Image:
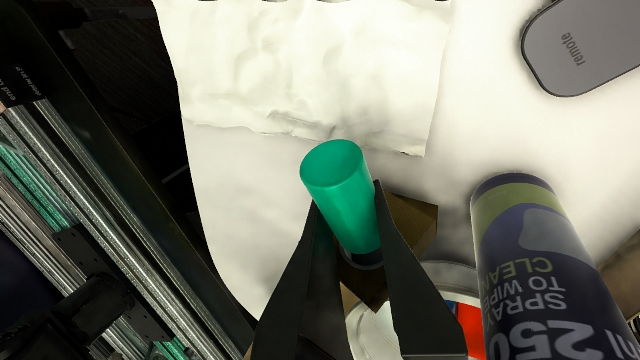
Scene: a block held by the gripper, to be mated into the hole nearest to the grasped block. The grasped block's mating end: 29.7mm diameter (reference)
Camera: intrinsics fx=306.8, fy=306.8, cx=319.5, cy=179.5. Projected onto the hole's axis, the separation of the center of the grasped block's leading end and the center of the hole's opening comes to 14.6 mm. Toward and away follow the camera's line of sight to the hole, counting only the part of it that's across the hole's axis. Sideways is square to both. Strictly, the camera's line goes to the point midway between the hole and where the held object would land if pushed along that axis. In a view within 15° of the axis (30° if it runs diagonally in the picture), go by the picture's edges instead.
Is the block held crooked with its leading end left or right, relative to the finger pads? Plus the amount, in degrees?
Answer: 0°
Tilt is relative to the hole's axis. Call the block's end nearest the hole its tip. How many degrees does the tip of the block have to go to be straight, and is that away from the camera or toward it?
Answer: 7°, away from the camera
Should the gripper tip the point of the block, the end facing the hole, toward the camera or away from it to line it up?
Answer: Away from it
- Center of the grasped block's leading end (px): [362, 231]
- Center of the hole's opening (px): [366, 241]
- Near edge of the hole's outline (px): [378, 263]
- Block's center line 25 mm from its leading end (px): [350, 206]
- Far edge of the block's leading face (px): [352, 212]
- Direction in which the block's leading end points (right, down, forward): [0.34, 0.62, 0.70]
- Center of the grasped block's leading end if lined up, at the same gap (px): [361, 231]
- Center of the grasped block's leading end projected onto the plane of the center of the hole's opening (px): [367, 240]
